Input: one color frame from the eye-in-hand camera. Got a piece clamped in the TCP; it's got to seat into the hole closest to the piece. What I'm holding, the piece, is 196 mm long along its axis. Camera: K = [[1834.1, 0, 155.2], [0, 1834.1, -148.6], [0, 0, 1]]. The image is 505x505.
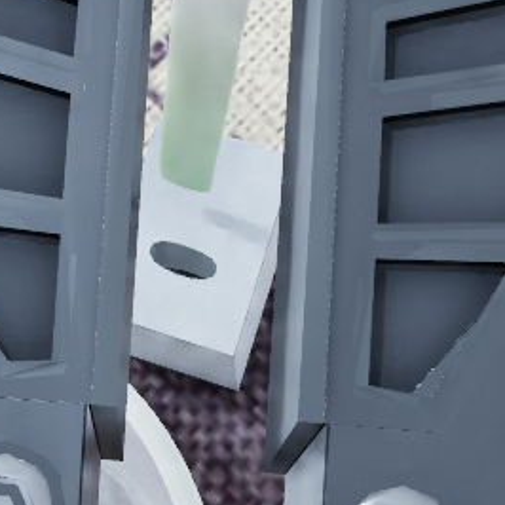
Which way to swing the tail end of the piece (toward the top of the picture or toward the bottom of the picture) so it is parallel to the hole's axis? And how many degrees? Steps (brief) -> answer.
Bottom at [184, 182]
50 mm back along its center line: [194, 89]
If it were straight, that would be at [167, 87]
The difference has a component of 1.6 px toward the bottom of the picture
At about 7.67 px/mm, that's 1.6 / 7.67 = 0.2 mm
Its tail end leans asin(0.2 / 50) = 0° that way
=> 0°

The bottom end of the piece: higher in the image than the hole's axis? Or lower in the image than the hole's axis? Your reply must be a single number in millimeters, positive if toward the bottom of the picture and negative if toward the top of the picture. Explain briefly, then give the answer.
Bottom at [184, 182], hole at [182, 260]
Gap along the axis ≈ 12.2 mm
Pushed straight in, it lands at [187, 200]
Its miss has a component of 60.0 px toward the top of the picture
Scale that way ≈ 6.39 px/mm
Offset = 60.0 / 6.39 = 9.4 mm
=> -9.4

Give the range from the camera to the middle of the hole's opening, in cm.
29.2 cm

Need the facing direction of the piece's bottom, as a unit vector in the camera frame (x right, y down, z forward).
[-0.01, 0.40, 0.92]

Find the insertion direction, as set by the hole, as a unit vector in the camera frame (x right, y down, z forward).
[0.06, 0.40, 0.91]
